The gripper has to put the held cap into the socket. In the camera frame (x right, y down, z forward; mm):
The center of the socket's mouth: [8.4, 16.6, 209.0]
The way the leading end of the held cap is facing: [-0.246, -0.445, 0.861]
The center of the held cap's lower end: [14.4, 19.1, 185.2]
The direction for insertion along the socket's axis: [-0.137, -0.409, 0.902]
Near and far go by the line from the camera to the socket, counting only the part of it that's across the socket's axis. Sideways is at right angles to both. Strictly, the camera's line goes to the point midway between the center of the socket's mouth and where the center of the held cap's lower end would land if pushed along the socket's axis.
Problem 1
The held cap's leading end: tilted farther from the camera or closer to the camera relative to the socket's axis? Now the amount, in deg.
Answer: closer, 4.8°
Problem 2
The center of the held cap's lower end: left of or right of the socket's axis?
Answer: right
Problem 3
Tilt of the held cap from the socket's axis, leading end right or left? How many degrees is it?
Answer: left, 5.0°
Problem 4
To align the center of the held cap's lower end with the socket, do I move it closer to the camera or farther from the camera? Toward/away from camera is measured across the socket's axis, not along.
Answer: farther
